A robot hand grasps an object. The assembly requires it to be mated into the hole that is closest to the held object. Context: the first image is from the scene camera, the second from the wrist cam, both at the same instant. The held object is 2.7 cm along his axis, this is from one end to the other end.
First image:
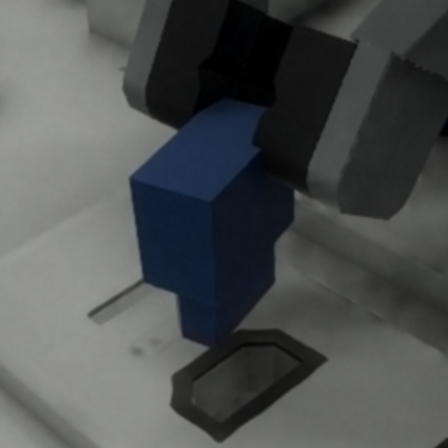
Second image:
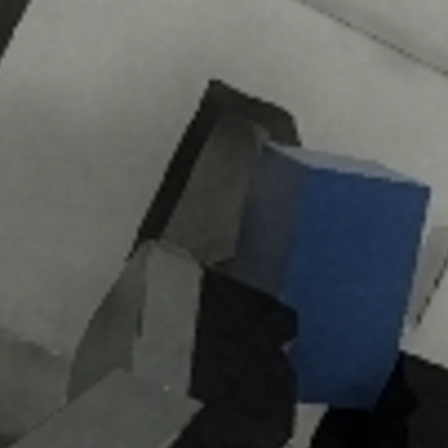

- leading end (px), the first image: [224, 307]
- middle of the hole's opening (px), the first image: [240, 375]
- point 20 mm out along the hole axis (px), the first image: [237, 274]
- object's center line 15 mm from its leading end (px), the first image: [218, 223]
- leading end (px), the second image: [273, 234]
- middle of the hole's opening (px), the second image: [225, 196]
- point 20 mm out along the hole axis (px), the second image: [263, 229]
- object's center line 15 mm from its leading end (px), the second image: [311, 264]
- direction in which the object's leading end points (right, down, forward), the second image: [-0.25, -0.08, 0.97]
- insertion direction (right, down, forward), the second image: [-0.23, -0.08, 0.97]
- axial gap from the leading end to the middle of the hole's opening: 11 mm
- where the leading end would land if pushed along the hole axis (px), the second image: [252, 216]
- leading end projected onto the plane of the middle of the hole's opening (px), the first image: [226, 360]
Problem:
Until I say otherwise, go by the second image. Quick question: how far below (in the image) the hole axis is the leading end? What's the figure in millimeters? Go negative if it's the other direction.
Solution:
3
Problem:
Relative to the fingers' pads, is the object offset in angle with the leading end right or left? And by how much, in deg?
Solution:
0°
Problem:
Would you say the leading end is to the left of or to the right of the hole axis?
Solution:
right
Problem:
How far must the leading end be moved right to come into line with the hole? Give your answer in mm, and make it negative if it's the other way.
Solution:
-3
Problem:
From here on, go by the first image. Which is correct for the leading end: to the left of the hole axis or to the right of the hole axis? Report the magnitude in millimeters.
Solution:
2 mm left
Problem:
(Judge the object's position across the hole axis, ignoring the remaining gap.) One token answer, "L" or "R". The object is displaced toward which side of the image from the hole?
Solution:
L
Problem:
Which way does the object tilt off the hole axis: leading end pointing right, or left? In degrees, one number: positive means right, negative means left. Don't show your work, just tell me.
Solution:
1
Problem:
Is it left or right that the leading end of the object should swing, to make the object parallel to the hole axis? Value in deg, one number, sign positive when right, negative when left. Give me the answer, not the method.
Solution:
-1
